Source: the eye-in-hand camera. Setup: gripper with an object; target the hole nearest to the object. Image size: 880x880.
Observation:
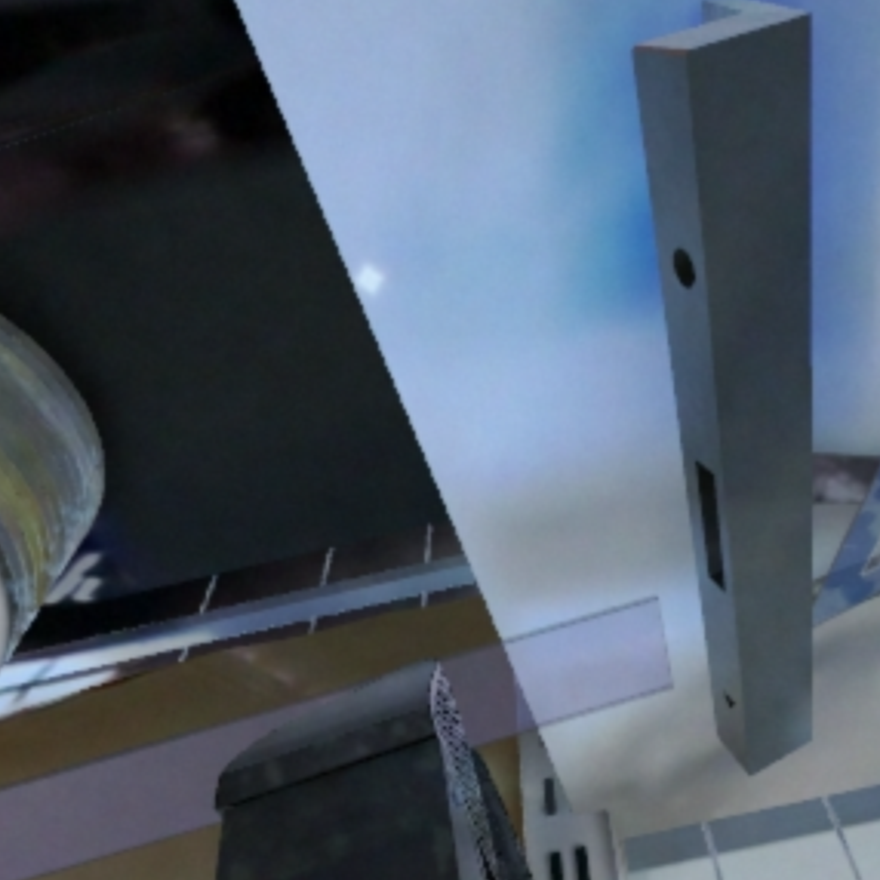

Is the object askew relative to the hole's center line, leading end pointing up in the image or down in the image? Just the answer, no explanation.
down
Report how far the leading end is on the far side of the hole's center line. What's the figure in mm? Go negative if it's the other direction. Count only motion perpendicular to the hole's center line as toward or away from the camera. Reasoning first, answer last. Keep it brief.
Leading end at (665, 644), hole at (711, 529)
Gap along the axis ≈ 21.4 mm
Pushed straight in, it lands at (752, 599)
Its miss has a component of 4.2 px closer to the camera
Scale that way ≈ 1.84 px/mm
Offset = 4.2 / 1.84 = 2.3 mm
Answer: -2.3
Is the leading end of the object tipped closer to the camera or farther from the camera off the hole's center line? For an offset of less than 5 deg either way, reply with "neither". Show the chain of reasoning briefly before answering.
If it were straight, the object would be seen about 74° from end-on
It's seen about 84° from end-on
Its tail end leans 84 - 74 = 10° farther from the camera, so its leading end points closer to the camera
Answer: closer
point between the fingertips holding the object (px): (416, 708)
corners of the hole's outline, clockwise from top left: (695, 459), (714, 474), (725, 593), (708, 576)
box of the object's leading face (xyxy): [656, 594, 673, 689]
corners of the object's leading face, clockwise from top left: (656, 594), (658, 599), (673, 689), (671, 683)
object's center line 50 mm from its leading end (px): (426, 714)
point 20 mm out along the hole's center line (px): (630, 568)
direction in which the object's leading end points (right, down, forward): [0.96, -0.27, 0.05]
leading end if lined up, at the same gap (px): (625, 571)
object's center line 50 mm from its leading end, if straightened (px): (437, 761)
